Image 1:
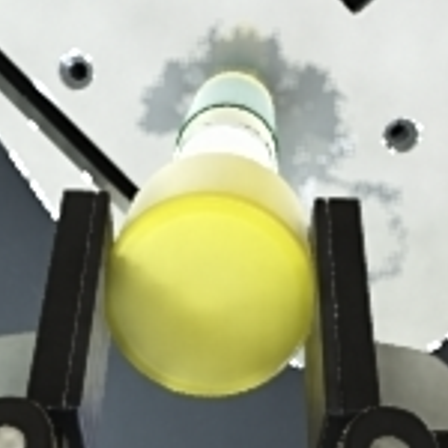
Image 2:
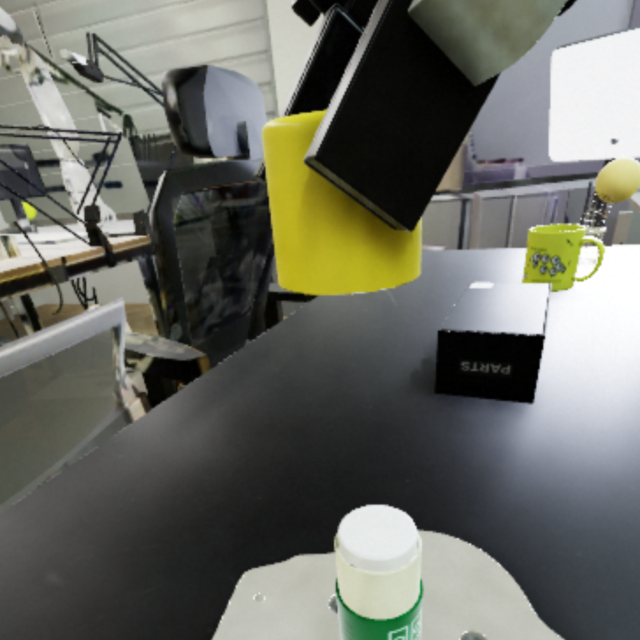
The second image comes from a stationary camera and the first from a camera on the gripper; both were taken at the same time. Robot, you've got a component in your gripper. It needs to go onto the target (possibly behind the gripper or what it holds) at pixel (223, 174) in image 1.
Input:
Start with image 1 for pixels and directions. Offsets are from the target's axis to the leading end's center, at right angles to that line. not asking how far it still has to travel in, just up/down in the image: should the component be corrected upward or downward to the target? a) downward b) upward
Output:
a

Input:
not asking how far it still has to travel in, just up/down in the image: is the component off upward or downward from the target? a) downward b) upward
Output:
b

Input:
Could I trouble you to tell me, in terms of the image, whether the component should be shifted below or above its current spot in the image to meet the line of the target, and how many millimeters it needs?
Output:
Below, 4.9 mm
